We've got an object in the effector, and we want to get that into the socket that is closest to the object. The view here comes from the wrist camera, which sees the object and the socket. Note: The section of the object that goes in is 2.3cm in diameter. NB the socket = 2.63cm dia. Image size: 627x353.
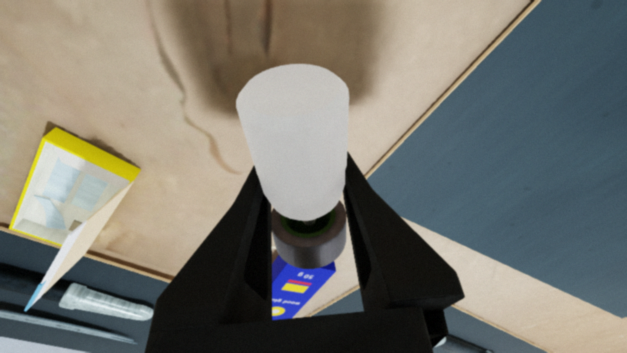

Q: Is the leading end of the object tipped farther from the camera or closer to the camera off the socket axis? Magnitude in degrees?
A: farther, 7°
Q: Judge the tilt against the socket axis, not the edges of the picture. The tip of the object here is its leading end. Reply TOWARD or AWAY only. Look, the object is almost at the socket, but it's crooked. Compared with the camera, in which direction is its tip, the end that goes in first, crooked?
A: AWAY
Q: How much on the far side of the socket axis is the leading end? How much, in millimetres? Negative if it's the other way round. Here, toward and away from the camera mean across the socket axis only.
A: -4.1
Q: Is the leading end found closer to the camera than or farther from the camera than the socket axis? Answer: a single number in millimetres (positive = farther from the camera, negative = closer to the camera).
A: -4.1
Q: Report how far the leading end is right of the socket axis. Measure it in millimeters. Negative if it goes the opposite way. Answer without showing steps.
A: 0.5
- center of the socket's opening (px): [307, 215]
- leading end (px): [309, 219]
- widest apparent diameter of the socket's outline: 46 px
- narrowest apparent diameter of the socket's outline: 34 px
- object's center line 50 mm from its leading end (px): [300, 155]
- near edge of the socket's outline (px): [310, 233]
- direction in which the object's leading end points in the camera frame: [0.06, 0.67, 0.74]
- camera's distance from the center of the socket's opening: 16.3 cm
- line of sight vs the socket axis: 42°
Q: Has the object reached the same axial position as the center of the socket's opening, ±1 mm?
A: yes
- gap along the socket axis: 0.5 mm
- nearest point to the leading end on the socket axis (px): [307, 214]
